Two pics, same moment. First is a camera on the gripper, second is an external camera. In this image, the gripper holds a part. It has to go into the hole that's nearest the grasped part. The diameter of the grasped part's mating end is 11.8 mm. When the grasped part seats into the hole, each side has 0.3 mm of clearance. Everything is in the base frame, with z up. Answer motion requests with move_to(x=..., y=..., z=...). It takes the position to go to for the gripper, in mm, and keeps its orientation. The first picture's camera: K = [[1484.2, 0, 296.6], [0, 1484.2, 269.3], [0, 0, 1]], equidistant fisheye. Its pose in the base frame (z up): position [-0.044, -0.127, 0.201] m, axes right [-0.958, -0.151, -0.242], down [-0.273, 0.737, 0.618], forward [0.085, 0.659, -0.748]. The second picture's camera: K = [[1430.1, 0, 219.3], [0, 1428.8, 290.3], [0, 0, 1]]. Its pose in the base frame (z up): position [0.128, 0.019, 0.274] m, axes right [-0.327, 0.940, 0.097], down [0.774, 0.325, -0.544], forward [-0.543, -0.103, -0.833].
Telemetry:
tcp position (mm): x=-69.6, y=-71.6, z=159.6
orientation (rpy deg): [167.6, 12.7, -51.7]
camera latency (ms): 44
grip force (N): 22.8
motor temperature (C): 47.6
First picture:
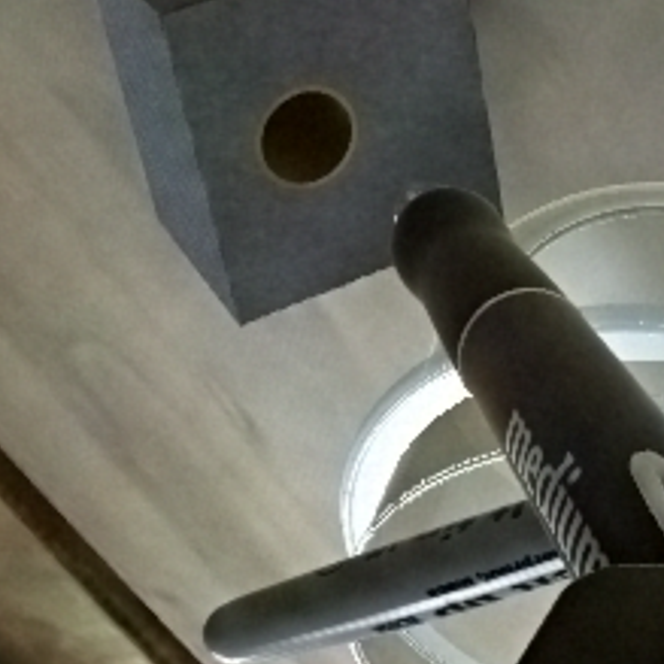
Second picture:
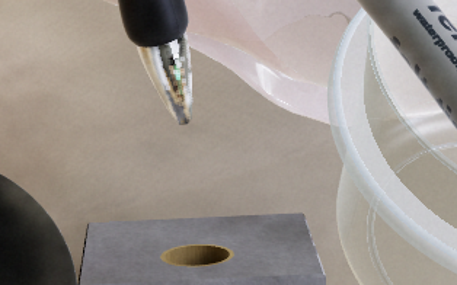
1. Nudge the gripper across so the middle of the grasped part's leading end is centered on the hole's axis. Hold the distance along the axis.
move_to(x=-67.8, y=-69.7, z=161.6)
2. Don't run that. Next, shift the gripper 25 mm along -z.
move_to(x=-69.6, y=-71.6, z=134.6)
